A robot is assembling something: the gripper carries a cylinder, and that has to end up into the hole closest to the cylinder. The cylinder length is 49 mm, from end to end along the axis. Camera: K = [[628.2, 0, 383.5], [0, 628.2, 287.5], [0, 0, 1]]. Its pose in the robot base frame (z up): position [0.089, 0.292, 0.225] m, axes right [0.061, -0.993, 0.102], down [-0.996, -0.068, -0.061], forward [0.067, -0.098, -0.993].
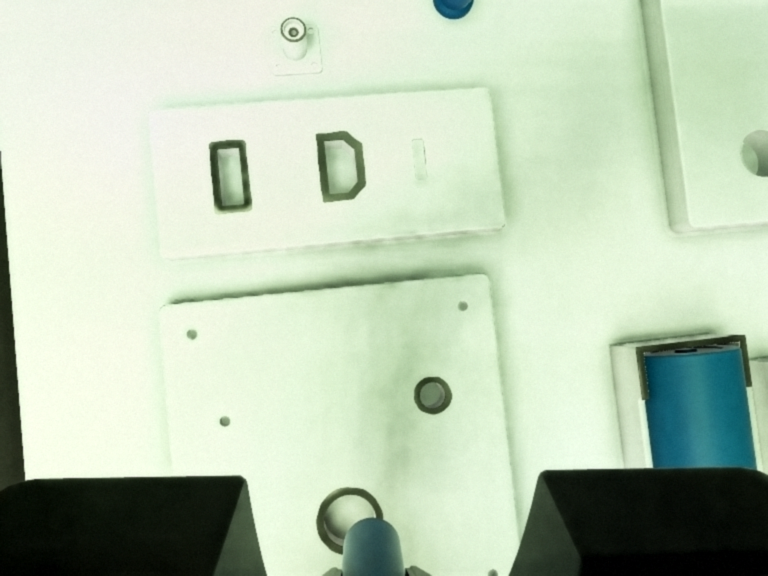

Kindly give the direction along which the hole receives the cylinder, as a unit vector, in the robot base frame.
[0.00, 0.00, -1.00]
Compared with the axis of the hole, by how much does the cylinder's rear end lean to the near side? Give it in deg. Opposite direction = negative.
-0.4
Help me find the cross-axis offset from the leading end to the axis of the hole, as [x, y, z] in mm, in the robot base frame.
[-2.2, 4.6, 0.0]
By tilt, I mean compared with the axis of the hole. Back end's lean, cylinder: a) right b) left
b
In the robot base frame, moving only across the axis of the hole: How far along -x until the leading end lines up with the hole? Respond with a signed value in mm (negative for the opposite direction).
2.2
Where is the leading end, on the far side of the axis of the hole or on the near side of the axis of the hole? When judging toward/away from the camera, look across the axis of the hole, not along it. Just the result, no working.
Near side
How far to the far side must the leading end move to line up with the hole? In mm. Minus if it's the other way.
0.9
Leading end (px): (372, 545)
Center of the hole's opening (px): (350, 521)
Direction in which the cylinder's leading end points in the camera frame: [-0.03, 0.04, 1.00]
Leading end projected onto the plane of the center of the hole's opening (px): (364, 515)
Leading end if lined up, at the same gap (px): (355, 553)
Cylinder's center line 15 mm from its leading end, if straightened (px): (376, 565)
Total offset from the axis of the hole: 5.1 mm
